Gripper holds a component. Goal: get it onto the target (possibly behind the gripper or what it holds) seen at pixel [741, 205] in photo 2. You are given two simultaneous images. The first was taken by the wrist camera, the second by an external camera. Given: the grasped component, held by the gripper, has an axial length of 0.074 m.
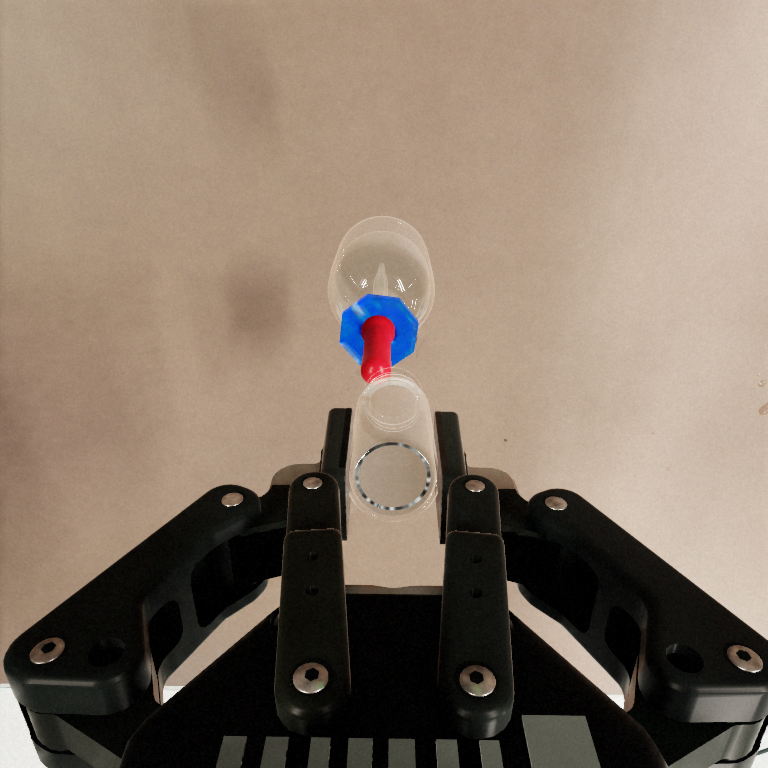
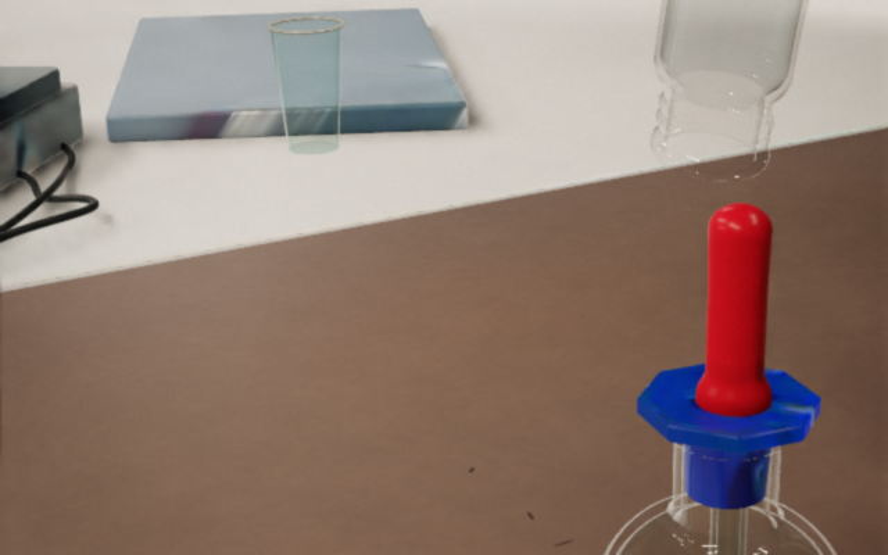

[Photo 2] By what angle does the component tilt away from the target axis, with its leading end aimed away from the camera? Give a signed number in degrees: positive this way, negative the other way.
+10

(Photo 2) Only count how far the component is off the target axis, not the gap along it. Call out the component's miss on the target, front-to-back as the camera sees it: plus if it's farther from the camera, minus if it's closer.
-3 mm

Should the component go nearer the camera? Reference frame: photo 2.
No

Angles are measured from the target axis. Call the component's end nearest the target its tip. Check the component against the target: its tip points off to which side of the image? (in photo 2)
Left

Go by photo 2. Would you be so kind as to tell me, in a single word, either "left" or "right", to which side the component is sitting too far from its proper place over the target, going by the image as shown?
left
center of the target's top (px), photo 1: [375, 376]
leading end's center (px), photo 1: [392, 395]
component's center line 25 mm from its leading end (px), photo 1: [392, 418]
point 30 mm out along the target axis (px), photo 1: [373, 418]
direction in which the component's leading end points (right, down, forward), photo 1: [0.01, -0.31, 0.95]
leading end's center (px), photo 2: [708, 155]
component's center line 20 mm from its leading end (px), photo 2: [724, 61]
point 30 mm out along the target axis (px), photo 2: [746, 57]
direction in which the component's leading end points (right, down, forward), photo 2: [-0.07, 0.85, 0.53]
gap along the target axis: 11 mm
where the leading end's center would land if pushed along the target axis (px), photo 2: [706, 209]
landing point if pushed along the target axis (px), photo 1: [393, 380]
